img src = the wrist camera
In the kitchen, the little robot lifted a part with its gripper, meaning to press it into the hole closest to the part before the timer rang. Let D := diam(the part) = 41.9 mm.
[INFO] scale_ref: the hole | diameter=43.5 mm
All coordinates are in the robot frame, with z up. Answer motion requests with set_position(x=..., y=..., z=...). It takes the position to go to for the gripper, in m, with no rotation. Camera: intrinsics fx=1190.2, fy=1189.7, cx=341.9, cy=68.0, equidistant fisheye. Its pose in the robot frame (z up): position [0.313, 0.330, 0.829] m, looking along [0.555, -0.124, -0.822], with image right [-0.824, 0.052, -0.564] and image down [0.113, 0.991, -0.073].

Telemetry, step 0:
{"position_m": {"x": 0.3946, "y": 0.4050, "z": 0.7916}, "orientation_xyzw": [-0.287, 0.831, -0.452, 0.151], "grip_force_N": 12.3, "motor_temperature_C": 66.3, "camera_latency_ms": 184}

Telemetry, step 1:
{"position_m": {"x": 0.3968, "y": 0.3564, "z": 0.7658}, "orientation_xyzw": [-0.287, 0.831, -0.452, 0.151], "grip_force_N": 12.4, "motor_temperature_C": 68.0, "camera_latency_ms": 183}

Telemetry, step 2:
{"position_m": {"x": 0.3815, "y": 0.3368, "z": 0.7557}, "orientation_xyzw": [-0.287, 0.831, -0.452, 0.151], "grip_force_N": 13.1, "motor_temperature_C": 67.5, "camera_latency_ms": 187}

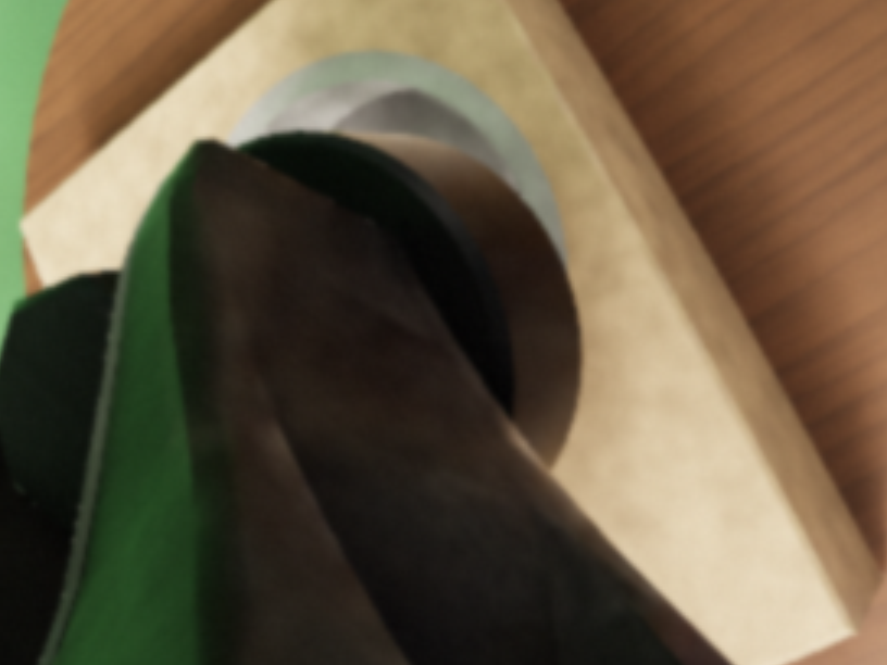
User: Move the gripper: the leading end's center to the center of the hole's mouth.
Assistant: set_position(x=0.3923, y=0.3303, z=0.7439)
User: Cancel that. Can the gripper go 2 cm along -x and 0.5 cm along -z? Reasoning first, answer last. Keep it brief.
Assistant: Now at {"x": 0.3815, "y": 0.3368, "z": 0.7557}
Move by {"x": -0.0200, "y": 0.0000, "z": -0.0050}
x: 0.3815 - 0.0200 = 0.3615
y: 0.3368 + 0.0000 = 0.3368
z: 0.7557 - 0.0050 = 0.7507
Answer: set_position(x=0.3615, y=0.3368, z=0.7507)
